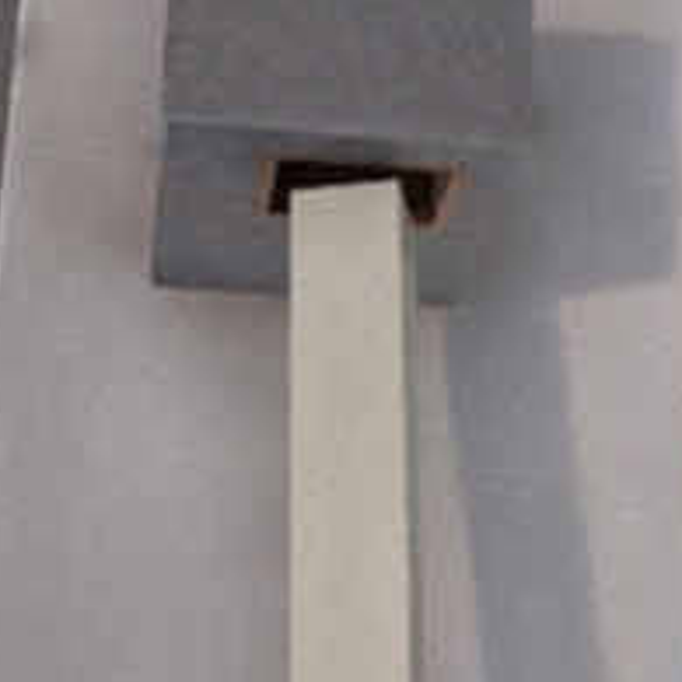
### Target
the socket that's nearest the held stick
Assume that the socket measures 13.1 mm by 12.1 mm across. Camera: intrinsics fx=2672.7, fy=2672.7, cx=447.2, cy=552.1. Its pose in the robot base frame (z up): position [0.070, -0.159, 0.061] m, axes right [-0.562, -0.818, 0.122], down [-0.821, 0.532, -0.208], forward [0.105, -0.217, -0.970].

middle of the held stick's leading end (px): (353, 211)
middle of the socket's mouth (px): (357, 193)
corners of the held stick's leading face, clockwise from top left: (290, 191), (398, 179), (413, 231), (309, 242)
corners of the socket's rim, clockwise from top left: (277, 158), (453, 172), (433, 225), (266, 212)
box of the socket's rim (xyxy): [266, 158, 453, 225]
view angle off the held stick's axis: 56°
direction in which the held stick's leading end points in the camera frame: [-0.03, -0.90, 0.44]
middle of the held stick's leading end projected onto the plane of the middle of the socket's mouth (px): (355, 169)
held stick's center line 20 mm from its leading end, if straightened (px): (341, 473)
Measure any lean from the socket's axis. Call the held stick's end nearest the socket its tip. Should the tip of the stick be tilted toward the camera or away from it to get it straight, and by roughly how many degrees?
Toward the camera, 14°
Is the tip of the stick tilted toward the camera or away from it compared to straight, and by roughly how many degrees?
Away from the camera, 14°
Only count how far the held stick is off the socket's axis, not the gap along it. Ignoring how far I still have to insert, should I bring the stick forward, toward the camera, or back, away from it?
I should bring it back.
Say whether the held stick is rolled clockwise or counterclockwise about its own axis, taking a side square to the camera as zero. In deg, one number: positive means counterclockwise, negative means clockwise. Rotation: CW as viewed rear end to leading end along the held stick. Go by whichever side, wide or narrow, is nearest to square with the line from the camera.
10
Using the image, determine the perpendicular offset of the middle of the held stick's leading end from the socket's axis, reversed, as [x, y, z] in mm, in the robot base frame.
[-0.4, -0.5, -5.1]
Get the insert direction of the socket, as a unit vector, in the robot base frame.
[0.80, -0.59, 0.00]
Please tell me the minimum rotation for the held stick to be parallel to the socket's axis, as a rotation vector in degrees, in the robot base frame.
[-8, -11, -2]
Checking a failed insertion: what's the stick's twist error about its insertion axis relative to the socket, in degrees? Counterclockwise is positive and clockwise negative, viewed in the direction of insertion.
16°
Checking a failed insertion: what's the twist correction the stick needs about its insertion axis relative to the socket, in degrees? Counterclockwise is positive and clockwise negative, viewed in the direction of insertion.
-16°
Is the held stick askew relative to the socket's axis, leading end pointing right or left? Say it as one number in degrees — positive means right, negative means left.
-3
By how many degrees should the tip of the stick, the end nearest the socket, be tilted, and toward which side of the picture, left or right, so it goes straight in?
3° to the right
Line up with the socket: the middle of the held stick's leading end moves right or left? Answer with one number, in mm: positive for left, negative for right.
0
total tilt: 14°
